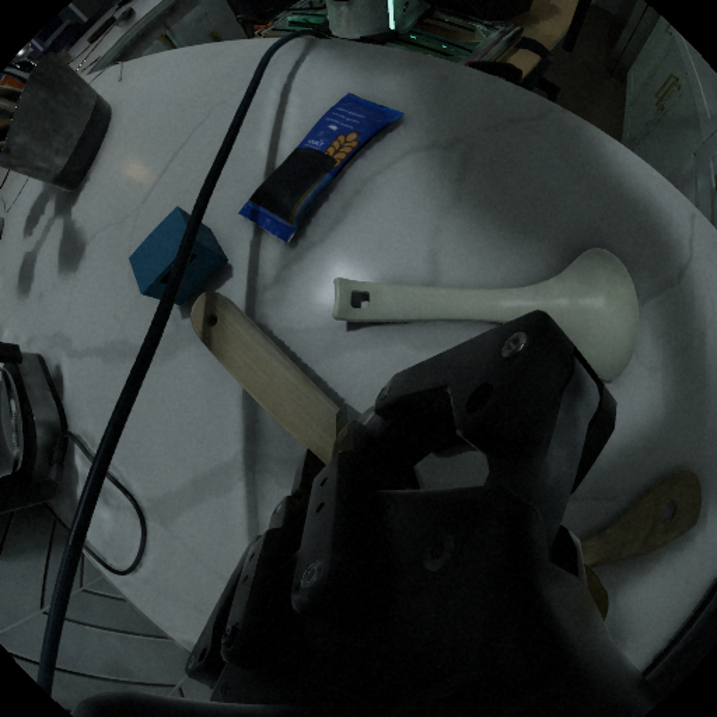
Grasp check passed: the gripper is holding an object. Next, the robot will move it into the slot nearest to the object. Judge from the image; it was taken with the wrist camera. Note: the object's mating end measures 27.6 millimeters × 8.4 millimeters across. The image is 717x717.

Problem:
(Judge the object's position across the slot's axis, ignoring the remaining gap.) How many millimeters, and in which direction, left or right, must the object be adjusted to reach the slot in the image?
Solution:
3.5 mm, left
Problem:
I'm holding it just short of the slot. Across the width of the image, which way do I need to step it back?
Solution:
To the left.
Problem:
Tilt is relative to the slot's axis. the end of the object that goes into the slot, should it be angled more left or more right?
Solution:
right
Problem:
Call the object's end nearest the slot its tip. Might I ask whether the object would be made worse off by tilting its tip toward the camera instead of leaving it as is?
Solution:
No
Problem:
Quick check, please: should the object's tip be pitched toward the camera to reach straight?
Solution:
Yes
